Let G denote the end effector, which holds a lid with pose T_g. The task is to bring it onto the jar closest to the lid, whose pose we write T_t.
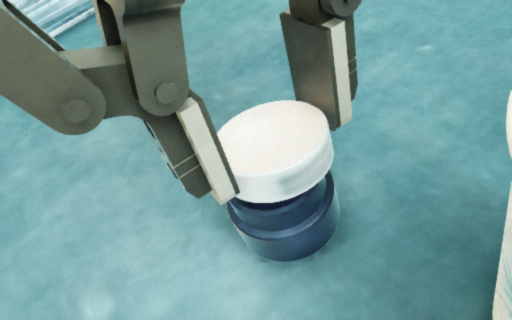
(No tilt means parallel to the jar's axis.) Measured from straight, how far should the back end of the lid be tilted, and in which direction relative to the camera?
9°, toward the camera
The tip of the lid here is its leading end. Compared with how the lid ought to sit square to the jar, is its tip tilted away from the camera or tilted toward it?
Toward it
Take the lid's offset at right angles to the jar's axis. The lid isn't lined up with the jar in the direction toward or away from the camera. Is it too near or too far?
Too far
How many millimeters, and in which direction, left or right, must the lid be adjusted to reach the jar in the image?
3.1 mm, left
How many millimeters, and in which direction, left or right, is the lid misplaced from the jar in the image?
3.1 mm, right
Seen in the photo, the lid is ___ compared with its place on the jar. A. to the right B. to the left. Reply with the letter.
A
